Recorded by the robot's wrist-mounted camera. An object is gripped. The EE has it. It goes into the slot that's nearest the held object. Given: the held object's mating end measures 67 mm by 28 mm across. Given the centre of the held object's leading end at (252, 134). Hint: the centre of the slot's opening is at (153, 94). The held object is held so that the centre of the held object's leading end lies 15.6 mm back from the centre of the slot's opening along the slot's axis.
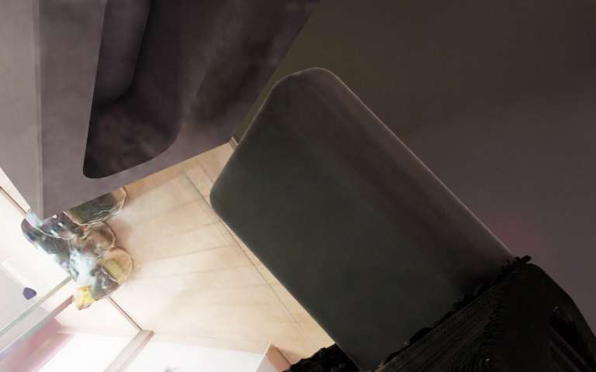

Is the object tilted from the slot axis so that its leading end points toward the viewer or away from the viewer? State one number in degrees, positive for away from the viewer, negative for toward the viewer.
0

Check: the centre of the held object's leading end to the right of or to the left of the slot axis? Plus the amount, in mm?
15 mm right

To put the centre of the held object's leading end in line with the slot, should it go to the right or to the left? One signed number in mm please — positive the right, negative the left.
-15

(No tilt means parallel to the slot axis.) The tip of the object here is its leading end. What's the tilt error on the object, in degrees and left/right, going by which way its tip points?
4° left
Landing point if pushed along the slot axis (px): (223, 100)

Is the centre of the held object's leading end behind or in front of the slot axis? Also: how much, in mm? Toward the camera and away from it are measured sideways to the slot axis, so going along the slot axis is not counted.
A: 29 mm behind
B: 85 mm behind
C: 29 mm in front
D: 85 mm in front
A

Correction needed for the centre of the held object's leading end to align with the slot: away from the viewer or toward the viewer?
Toward
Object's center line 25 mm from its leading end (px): (301, 187)

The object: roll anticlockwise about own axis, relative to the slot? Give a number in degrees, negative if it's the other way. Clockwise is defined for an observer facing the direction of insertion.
-1
